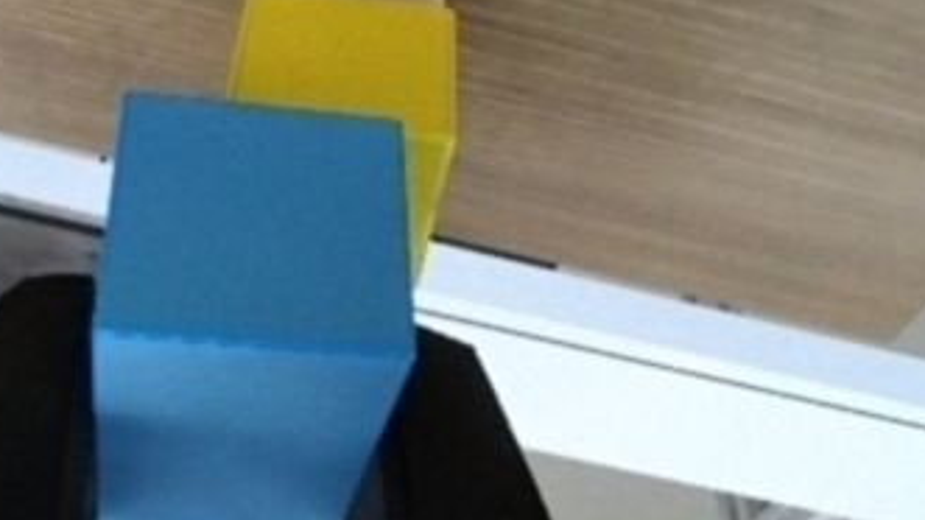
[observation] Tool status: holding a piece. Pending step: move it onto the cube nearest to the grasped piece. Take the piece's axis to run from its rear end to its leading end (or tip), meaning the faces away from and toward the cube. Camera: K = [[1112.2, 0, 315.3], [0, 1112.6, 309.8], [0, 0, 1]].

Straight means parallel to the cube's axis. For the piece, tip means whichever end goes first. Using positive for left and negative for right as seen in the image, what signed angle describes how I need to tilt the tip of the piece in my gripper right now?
-6°
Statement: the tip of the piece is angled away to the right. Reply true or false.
false
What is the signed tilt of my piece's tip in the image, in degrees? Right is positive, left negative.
-6°
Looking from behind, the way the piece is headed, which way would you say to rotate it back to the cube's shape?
Counterclockwise.
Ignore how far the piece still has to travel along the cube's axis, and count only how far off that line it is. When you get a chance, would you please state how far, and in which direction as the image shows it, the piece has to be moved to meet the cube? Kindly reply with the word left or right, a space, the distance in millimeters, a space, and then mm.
right 10.0 mm
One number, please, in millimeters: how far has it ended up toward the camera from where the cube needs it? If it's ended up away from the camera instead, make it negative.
-2.4 mm
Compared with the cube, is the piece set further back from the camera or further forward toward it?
Further back
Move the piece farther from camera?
No
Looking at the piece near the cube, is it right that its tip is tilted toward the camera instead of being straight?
Yes
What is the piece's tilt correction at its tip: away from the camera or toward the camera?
The tip needs 8° away from the camera.
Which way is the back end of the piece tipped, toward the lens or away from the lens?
Away from the lens
